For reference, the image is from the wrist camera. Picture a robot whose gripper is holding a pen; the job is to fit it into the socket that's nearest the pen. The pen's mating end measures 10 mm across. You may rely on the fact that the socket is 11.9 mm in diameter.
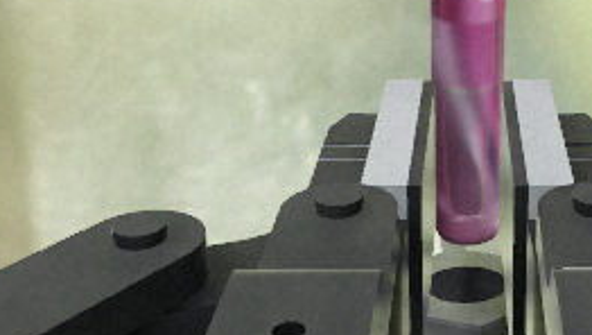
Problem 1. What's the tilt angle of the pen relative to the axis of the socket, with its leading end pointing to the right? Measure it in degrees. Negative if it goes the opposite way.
-0.3
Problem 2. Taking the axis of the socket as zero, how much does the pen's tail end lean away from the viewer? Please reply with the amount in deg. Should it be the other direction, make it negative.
-7.0
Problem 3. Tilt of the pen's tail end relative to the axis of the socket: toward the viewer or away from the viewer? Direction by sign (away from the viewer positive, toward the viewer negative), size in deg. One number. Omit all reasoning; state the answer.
-7.0
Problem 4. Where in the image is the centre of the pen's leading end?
(467, 234)
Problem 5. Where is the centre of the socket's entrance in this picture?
(466, 284)
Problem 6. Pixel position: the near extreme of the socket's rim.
(466, 303)
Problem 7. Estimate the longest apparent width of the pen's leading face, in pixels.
65 px
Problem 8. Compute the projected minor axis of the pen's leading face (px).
34 px
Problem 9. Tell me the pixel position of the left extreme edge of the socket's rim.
(424, 284)
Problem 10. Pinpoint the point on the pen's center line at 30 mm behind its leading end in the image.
(468, 38)
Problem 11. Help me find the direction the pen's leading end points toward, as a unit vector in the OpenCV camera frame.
[-0.02, 0.95, 0.32]
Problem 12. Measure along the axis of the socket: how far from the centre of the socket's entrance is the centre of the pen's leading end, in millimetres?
7 mm
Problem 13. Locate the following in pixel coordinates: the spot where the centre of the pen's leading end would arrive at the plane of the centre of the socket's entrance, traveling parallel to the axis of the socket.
(467, 278)
